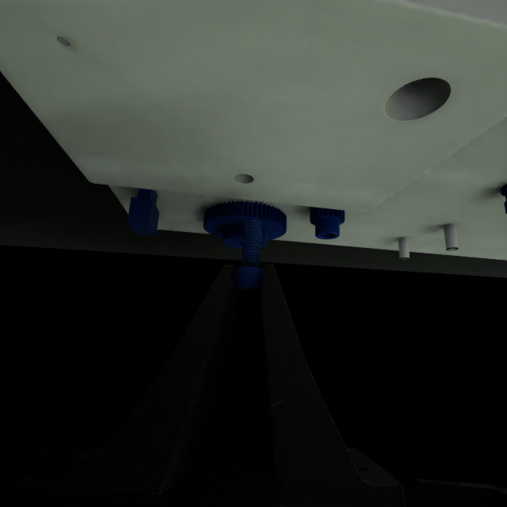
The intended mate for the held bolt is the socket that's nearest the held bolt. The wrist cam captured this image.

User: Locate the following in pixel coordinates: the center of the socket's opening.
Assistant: (243, 179)
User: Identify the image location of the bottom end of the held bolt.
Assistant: (253, 222)
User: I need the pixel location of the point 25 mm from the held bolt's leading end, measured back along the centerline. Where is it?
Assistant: (249, 280)
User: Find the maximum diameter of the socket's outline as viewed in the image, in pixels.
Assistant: 19 px
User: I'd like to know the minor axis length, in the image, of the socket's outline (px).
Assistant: 9 px
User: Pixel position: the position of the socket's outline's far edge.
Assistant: (243, 183)
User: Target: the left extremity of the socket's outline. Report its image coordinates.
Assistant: (234, 178)
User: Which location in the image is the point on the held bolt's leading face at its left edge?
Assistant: (243, 222)
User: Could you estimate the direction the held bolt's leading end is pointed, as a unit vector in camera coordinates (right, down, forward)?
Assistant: [0.05, -0.97, 0.23]
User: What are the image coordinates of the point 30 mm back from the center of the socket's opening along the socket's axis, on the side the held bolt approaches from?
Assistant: (240, 240)
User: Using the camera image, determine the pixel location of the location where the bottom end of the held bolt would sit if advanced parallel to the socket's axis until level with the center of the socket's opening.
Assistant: (255, 175)
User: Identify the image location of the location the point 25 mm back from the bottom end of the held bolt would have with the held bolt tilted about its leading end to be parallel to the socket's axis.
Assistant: (250, 280)
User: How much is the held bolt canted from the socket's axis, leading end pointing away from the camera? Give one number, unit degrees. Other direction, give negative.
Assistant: -1
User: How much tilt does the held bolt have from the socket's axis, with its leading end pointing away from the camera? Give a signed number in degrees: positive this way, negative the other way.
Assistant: -1
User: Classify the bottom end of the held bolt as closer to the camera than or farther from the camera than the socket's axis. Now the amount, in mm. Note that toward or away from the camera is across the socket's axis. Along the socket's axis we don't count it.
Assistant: Closer, 4.4 mm
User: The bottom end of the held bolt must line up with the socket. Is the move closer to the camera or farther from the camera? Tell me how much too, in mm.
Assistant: Farther, 4.4 mm
